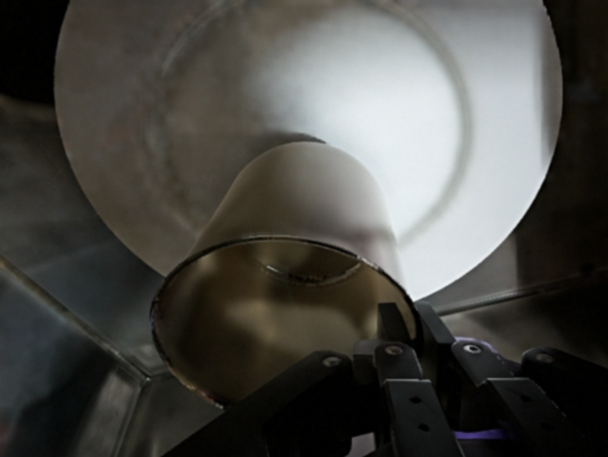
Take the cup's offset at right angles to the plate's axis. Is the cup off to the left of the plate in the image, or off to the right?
It's off to the right.
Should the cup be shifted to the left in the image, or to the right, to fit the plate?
It should be shifted to the left.
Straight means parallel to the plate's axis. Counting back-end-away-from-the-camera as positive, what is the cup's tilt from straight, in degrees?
-5 degrees
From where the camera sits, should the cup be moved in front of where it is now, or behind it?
in front
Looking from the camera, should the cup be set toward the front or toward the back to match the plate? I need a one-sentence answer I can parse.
It should be set toward the front.
